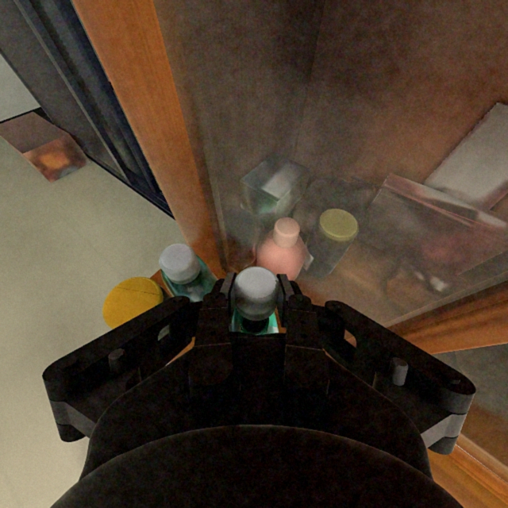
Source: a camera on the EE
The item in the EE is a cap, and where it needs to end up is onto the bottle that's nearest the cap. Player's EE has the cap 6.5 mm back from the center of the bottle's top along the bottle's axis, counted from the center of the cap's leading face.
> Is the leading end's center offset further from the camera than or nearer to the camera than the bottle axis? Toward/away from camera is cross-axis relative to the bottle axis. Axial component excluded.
Further
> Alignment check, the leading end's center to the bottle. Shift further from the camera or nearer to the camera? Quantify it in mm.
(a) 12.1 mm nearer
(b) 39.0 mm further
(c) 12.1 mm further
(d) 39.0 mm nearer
a
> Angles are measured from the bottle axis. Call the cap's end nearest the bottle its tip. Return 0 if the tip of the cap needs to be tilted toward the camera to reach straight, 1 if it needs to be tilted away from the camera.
1
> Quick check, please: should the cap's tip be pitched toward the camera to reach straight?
No
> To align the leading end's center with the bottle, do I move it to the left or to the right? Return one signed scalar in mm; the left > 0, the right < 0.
0.3
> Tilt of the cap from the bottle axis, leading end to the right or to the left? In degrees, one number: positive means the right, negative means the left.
0
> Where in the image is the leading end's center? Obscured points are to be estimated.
(255,301)
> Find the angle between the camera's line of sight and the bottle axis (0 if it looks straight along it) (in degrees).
14°
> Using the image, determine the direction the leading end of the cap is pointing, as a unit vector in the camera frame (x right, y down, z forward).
[-0.03, 0.70, 0.71]
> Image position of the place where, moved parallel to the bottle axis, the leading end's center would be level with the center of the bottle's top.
(255,304)
